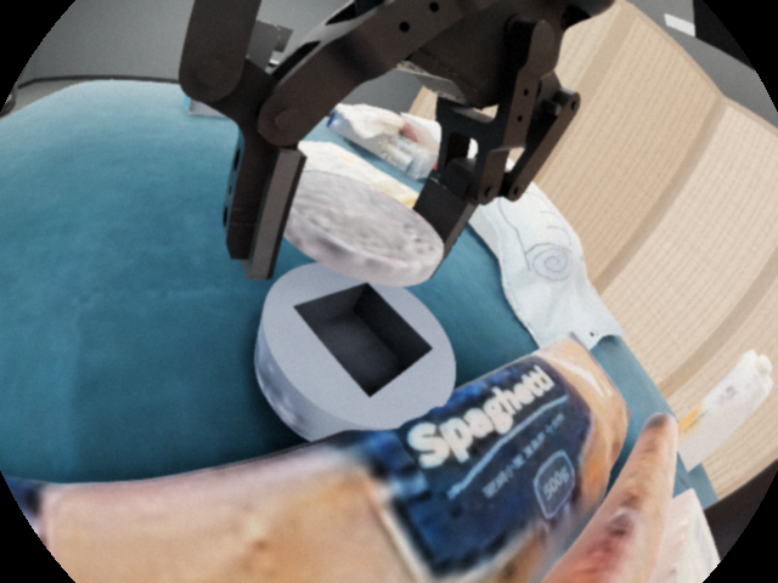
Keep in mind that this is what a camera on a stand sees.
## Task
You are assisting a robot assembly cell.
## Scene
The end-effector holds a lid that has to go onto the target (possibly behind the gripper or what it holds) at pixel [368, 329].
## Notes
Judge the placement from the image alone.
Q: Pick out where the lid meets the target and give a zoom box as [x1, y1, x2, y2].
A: [160, 130, 600, 570]
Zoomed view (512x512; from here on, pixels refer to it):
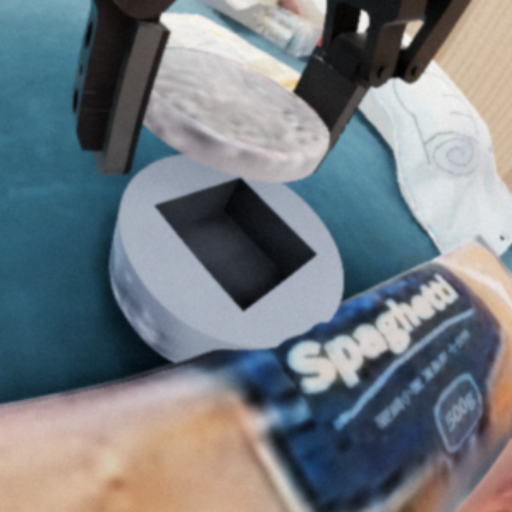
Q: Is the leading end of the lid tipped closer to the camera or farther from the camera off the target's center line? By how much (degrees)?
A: Closer, 1°
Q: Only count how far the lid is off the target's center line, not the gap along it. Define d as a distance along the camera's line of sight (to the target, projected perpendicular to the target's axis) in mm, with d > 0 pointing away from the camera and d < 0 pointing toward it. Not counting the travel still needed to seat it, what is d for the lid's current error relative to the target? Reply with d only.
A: 29
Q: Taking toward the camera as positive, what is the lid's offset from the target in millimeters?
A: -29 mm
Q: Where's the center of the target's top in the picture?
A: (242, 232)
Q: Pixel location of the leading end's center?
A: (227, 111)
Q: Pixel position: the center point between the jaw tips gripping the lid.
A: (214, 151)
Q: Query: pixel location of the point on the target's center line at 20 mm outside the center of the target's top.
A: (280, 171)
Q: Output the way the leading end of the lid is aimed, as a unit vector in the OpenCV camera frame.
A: [-0.44, 0.72, 0.53]
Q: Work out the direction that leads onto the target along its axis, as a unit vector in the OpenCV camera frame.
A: [-0.44, 0.71, 0.55]
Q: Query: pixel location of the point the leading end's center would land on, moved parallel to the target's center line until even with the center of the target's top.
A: (211, 145)
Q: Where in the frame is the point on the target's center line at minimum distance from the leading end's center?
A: (265, 195)
